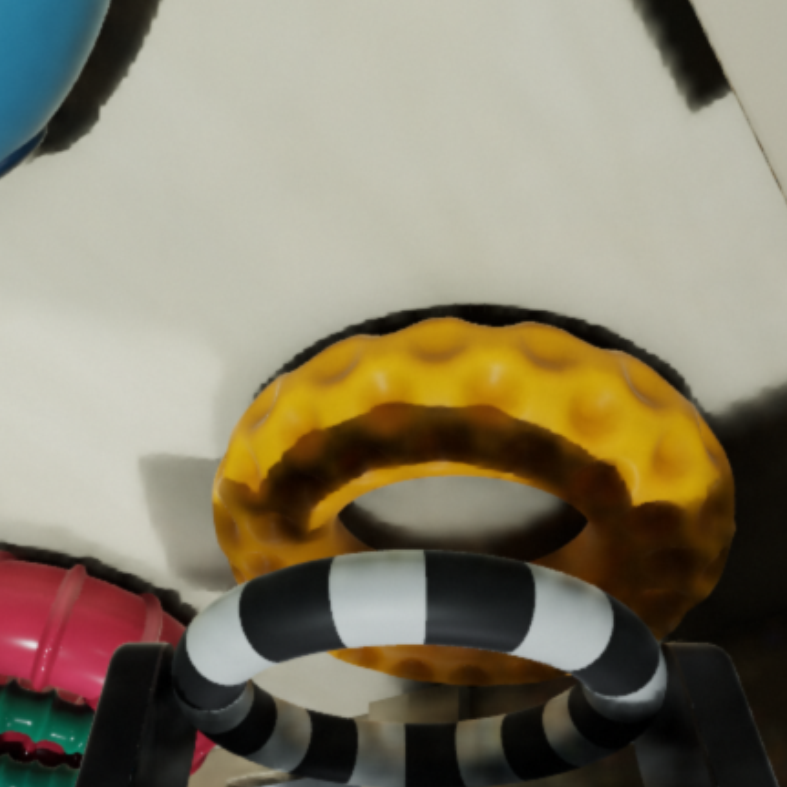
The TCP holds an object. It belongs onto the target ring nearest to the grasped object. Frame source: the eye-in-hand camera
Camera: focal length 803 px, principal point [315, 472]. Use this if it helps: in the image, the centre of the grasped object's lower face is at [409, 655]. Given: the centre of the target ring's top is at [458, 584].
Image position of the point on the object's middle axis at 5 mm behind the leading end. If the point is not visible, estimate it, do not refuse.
[410, 692]
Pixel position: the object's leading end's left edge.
[193, 656]
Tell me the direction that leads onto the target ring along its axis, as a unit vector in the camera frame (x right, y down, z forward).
[0.13, -0.75, 0.65]
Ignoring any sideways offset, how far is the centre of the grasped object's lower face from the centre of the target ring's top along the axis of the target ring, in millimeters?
25.3 mm
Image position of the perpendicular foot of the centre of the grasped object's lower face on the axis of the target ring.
[456, 727]
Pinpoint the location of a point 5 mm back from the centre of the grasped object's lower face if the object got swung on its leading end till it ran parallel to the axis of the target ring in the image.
[407, 691]
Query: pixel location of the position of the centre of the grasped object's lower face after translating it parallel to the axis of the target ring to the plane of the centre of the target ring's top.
[418, 505]
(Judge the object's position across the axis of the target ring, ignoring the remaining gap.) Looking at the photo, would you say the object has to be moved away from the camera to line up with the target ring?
Yes
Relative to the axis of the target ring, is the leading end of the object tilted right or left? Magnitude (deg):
left, 4.5°
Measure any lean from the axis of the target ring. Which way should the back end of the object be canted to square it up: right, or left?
It should be canted left.
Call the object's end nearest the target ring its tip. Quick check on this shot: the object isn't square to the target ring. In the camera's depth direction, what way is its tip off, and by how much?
Toward the camera, 4.7°
